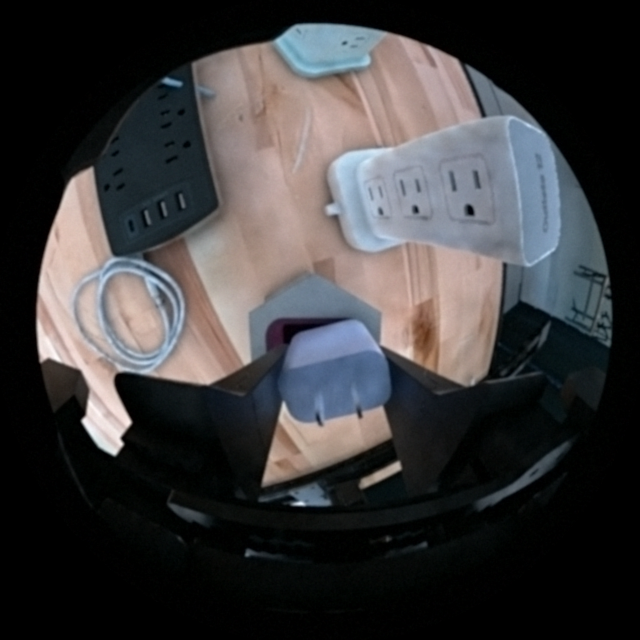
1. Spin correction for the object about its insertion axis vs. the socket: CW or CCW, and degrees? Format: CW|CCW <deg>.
CW 15
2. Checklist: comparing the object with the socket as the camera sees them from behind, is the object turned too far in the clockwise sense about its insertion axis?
No
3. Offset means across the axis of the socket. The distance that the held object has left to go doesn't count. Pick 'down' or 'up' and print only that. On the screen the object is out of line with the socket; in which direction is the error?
up
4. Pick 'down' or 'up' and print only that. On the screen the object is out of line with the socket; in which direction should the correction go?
down
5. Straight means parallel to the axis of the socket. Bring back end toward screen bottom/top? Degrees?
Toward screen top, 7°
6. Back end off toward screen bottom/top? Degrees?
Toward screen bottom, 7°
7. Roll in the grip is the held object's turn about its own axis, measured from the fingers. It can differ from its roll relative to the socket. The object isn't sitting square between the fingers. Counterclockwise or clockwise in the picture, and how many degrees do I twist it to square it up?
Clockwise, 16°
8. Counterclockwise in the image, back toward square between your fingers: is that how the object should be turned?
No
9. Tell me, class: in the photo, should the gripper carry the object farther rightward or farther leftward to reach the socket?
It should carry it farther leftward.
